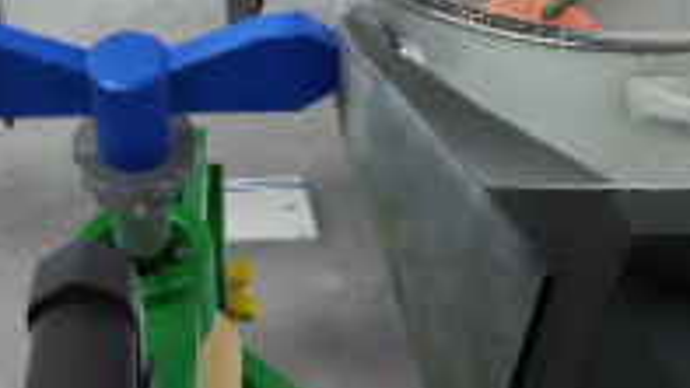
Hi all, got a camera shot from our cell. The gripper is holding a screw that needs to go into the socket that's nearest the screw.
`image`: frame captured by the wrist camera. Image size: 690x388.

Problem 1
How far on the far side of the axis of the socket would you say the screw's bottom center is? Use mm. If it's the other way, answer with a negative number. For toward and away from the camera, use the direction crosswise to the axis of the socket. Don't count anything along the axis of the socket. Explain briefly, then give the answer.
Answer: Bottom at (142, 237), socket at (143, 240)
Gap along the axis ≈ 2.7 mm
Pushed straight in, it lands at (143, 247)
Its miss has a component of 6.4 px toward the camera
Scale that way ≈ 3.18 px/mm
Offset = 6.4 / 3.18 = 2.0 mm
Answer: -2.0

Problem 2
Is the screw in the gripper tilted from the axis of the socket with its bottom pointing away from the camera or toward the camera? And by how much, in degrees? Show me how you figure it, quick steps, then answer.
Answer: If it were straight, the screw would be seen about 50° from end-on
It's seen about 35° from end-on
Its back end leans 50 - 35 = 15° toward the camera, so its bottom points away from the camera
Answer: away, 15 deg

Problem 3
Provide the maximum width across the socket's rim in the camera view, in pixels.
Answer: 93 px

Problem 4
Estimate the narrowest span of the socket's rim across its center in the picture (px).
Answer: 63 px

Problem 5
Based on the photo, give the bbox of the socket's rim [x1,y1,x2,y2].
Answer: [96, 211, 189, 274]

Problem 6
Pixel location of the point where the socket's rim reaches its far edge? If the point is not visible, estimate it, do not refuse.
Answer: (141, 210)

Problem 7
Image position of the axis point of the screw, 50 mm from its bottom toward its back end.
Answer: (128, 66)

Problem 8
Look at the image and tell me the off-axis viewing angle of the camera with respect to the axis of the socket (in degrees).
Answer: 50 deg

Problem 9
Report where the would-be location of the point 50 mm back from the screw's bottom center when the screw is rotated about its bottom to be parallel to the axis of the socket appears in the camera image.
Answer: (127, 24)
